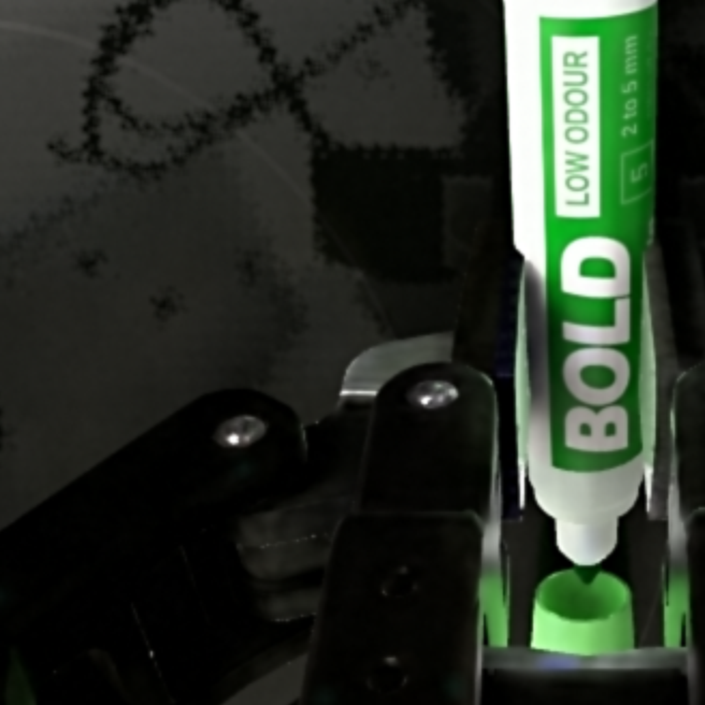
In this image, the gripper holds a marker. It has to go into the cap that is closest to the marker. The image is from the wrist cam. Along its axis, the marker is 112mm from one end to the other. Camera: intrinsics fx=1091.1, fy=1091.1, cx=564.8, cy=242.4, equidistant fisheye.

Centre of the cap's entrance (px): (583, 594)
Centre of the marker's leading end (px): (587, 581)
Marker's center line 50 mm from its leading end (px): (584, 313)
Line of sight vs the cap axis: 54 degrees
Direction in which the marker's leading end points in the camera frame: [0.02, 0.89, 0.46]
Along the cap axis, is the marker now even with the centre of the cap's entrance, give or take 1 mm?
Yes
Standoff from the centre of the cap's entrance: 0.8 mm
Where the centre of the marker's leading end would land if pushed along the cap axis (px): (587, 585)
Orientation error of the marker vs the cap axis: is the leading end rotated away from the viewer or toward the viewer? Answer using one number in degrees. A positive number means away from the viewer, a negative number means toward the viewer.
10
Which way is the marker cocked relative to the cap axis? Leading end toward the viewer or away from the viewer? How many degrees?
Away, 10 degrees
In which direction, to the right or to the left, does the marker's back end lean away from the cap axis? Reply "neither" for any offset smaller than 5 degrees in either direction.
neither
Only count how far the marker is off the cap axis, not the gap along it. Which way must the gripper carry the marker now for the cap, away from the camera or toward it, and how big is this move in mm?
Toward the camera, 2.6 mm.
